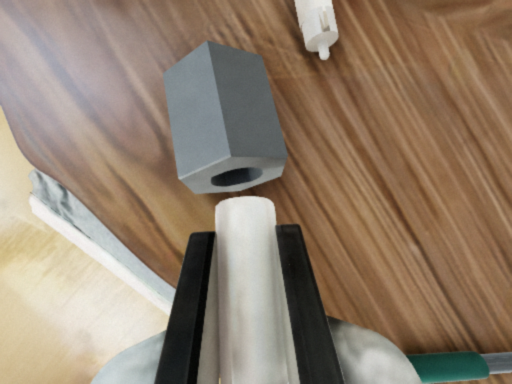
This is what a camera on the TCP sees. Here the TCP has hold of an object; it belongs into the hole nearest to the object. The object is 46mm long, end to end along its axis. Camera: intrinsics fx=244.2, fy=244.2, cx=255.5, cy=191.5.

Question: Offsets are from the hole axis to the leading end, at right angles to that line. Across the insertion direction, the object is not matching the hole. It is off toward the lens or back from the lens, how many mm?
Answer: Toward the lens, 10.3 mm.
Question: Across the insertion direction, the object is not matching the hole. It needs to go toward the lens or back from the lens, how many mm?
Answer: Back from the lens, 10.3 mm.
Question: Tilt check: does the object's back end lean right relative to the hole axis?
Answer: No
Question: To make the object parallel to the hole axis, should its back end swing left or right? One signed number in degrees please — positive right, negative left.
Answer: 8
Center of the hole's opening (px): [236, 177]
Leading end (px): [243, 203]
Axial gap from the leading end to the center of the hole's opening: 11.5 mm
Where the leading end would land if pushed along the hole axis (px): [236, 167]
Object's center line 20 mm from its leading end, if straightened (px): [258, 271]
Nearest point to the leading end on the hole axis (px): [243, 209]
